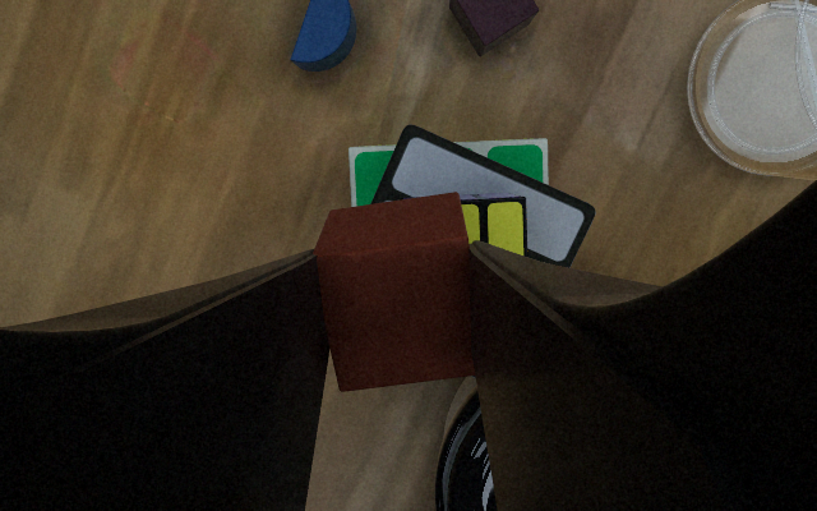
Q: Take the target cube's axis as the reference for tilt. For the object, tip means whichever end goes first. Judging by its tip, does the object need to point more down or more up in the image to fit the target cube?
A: down
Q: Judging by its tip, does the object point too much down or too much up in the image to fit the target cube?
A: up
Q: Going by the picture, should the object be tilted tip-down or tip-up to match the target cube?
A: tip-down
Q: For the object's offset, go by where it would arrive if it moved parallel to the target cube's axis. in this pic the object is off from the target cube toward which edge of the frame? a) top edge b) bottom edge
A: a
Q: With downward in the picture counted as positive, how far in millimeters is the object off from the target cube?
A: -3 mm
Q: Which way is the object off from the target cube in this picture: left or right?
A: left
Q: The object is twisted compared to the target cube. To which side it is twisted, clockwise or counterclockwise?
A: Counterclockwise
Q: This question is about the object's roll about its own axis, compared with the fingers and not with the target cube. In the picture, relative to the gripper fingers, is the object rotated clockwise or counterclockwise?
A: It's rotated counterclockwise.
